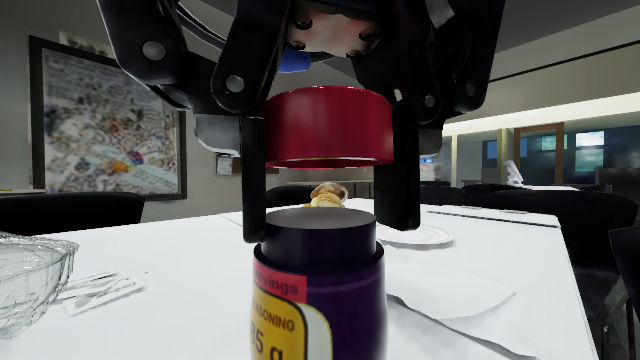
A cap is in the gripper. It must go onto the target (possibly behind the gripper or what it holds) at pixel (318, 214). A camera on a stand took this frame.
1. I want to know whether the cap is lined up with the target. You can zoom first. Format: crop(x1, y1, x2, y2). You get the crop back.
crop(170, 20, 420, 270)
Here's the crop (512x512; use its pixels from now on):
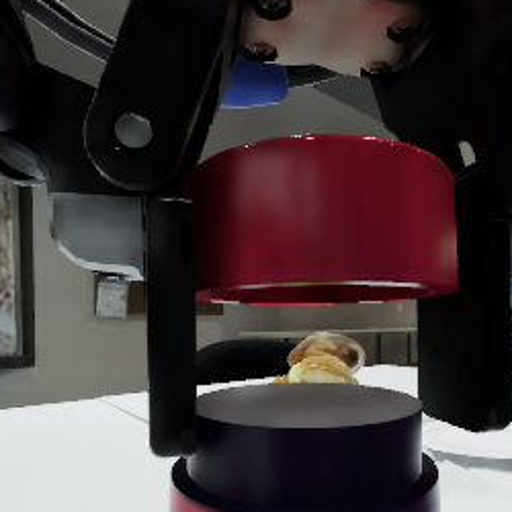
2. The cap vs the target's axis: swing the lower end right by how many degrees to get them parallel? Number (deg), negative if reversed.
-1.0
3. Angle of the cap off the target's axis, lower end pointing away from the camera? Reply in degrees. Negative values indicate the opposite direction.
-1.4
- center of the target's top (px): [304, 398]
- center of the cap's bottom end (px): [319, 296]
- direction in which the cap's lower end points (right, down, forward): [0.02, 1.00, -0.01]
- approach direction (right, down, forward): [0.00, 1.00, 0.02]
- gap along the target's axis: 1.9 cm
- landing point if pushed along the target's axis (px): [319, 395]
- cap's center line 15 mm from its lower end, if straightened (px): [319, 218]
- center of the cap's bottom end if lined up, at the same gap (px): [304, 295]
